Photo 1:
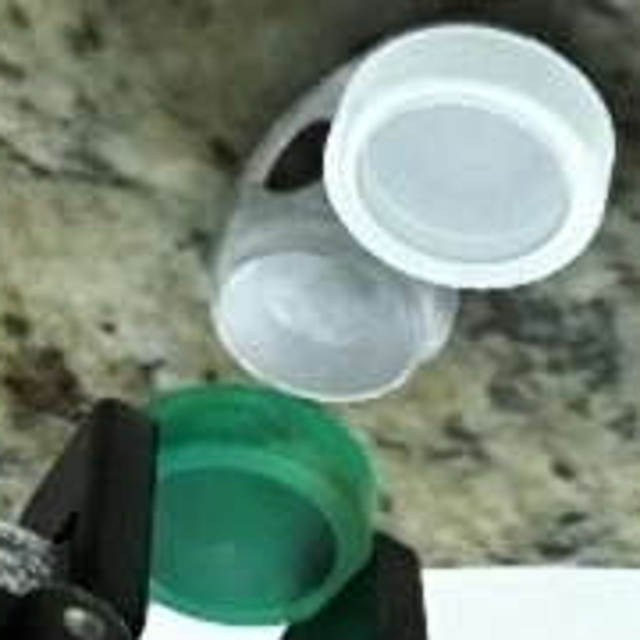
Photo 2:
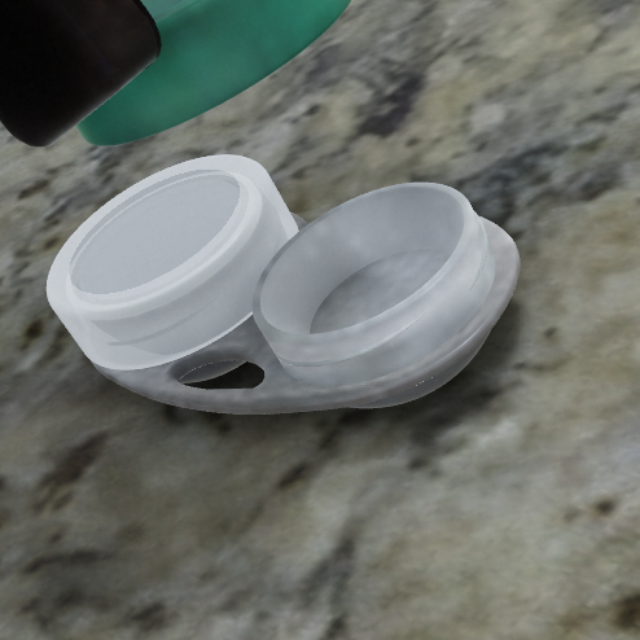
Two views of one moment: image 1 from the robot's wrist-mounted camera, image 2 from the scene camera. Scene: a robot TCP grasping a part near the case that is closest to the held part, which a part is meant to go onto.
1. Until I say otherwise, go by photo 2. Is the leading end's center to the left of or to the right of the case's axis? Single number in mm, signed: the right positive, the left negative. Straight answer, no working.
-2.8
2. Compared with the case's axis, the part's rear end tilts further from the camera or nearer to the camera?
further
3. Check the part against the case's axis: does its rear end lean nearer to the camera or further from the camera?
further
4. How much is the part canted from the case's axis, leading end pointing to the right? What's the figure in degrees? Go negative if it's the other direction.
0
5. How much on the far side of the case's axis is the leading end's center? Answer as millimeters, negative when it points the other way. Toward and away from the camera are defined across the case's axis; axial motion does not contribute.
-1.1
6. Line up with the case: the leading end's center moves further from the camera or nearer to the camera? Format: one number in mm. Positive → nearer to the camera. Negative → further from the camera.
-1.1
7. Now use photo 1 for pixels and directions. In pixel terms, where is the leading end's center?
(240, 481)
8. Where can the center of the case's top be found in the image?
(314, 327)
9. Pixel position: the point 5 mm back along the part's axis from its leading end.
(234, 514)
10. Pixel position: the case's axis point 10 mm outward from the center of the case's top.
(295, 385)
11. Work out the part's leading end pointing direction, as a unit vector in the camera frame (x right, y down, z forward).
[0.17, -0.67, 0.72]
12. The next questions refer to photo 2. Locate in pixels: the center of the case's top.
(359, 257)
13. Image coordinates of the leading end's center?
(219, 61)
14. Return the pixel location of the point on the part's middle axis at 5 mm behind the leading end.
(193, 16)
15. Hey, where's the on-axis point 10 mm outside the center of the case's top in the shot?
(319, 185)
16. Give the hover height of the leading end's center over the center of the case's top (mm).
27.7
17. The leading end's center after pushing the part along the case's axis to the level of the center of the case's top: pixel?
(339, 274)
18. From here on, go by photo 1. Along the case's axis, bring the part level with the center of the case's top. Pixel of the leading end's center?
(298, 312)
